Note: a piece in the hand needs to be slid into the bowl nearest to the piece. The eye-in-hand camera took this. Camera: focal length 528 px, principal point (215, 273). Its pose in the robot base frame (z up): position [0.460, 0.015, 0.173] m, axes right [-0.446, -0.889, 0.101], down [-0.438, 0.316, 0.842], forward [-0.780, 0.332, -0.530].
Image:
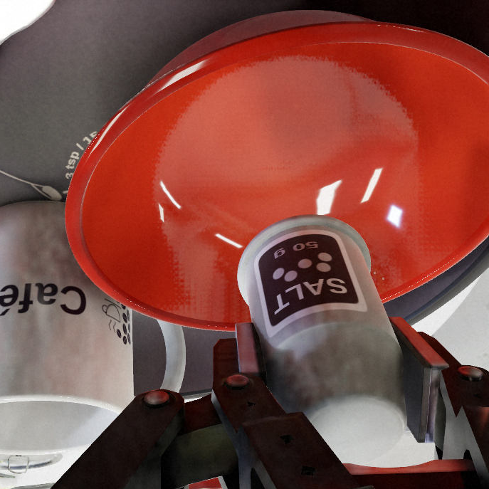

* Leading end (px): (302, 269)
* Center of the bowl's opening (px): (293, 232)
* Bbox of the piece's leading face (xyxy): [237, 212, 367, 319]
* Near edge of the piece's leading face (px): (289, 214)
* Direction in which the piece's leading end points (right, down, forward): [-0.03, -0.58, 0.82]
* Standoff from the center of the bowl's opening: 15 mm
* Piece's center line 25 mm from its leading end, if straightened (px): (317, 333)
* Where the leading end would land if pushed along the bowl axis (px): (294, 234)
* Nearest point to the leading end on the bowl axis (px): (301, 268)
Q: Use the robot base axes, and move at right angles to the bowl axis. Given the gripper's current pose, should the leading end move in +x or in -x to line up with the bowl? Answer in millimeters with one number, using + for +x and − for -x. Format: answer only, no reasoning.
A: 1
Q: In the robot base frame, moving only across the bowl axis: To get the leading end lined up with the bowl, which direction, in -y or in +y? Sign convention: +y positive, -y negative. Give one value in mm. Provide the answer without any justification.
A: 0
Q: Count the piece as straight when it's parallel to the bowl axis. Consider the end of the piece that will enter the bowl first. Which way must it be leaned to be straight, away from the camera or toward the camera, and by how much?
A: Toward the camera, 23°
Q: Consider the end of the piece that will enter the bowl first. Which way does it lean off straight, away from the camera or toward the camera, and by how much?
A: Away from the camera, 23°
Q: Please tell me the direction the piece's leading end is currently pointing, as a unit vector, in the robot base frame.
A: [-0.37, 0.11, -0.92]
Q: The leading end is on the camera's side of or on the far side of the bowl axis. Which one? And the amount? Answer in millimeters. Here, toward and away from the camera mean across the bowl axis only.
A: 1 mm to the far side
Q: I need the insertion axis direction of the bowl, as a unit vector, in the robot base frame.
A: [0.00, 0.00, -1.00]
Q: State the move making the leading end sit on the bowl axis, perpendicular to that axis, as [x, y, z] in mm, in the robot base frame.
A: [1.3, 0.1, 0.0]
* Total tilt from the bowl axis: 23 degrees
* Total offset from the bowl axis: 1 mm
